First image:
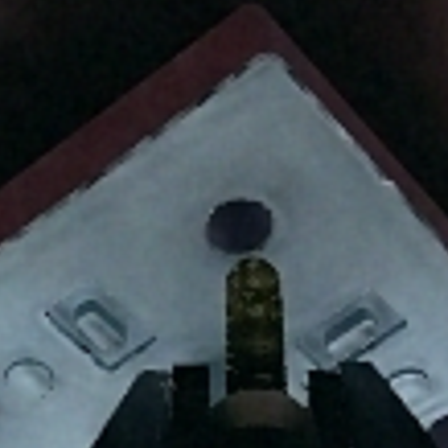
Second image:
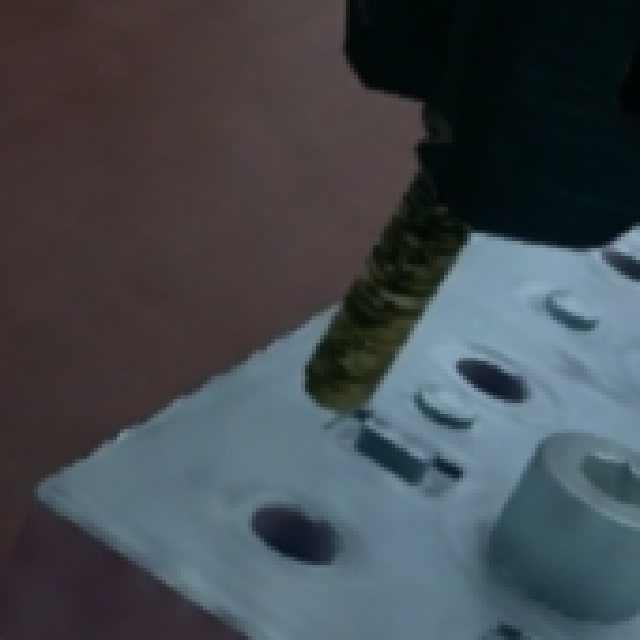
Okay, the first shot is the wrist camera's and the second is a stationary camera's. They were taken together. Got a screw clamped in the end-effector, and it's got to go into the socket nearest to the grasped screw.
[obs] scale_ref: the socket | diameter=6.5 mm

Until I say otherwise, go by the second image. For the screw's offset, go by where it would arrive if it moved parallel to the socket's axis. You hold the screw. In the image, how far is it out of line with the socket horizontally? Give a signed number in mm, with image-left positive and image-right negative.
+2.0 mm

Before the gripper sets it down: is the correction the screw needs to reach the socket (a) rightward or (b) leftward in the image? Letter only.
a

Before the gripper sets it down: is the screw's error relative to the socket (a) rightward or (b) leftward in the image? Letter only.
b

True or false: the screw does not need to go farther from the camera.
False

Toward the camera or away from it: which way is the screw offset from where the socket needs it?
Toward

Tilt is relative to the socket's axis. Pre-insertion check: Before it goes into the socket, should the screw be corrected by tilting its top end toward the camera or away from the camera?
Its top end should be tilted 4° away from the camera.

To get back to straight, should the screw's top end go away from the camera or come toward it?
Away

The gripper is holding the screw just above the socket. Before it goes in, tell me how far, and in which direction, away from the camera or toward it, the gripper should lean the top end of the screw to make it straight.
4 degrees, away from the camera

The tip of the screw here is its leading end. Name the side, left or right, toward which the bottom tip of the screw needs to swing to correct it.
right
